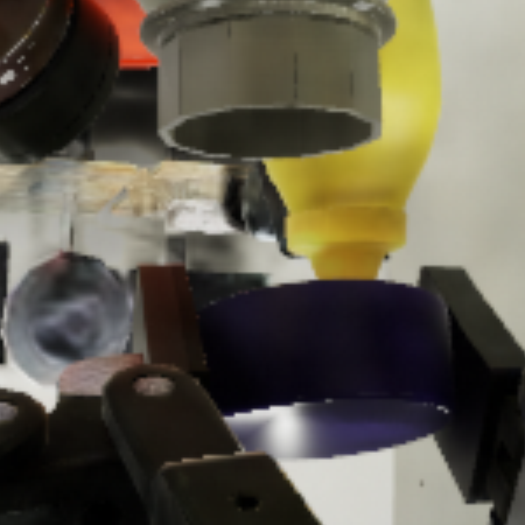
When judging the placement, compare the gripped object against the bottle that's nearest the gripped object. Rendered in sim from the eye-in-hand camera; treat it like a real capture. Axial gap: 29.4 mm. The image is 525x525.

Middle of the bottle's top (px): (271, 135)
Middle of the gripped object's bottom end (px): (312, 324)
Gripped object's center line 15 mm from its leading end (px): (318, 421)
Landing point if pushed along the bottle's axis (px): (308, 134)
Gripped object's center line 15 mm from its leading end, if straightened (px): (313, 424)
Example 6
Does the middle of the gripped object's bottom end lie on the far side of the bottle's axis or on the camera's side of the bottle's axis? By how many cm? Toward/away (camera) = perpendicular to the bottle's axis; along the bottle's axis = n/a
Hard to tell from this view: somewhere between 0.20 cm to the camera's side and 0.80 cm to the far side. A closer look or another angle would help.
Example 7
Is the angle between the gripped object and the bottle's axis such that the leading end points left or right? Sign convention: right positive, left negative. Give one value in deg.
-3
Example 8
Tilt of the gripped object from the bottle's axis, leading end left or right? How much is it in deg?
Left, 3°
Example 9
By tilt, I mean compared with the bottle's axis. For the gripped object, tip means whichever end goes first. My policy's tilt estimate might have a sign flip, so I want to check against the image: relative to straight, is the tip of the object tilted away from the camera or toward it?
The tip is tilted away from the camera.
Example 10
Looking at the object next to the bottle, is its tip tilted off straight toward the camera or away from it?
Its tip is tilted off away from the camera.
